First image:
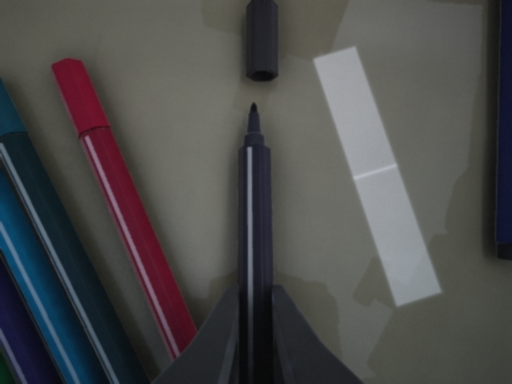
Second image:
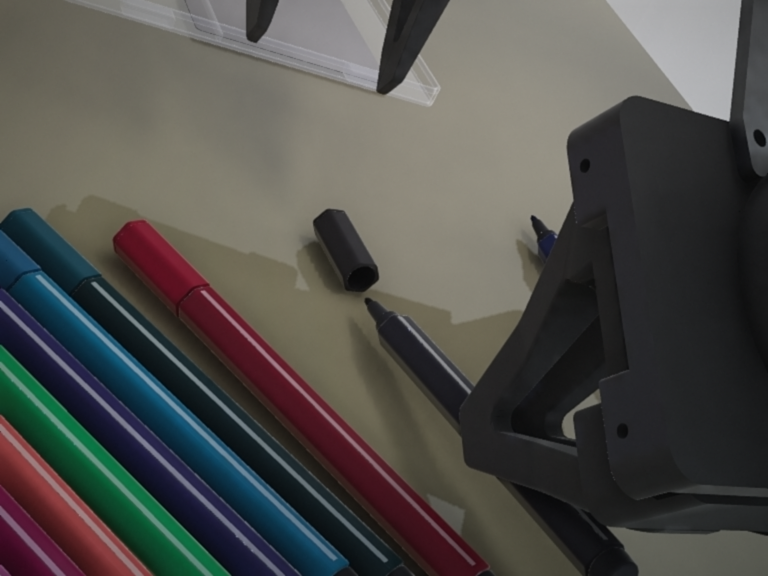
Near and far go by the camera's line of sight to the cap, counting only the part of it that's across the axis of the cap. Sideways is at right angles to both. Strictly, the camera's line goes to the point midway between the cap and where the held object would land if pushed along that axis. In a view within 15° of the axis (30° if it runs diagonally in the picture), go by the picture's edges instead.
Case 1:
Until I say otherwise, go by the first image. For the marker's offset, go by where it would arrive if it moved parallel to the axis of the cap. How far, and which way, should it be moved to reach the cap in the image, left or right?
2.9 mm right
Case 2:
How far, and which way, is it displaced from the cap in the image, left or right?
2.9 mm left
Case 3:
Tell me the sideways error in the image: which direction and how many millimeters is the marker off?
Left, 2.9 mm
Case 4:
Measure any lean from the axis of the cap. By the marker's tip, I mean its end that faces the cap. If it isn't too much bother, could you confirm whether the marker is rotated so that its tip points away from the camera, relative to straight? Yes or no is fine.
Yes
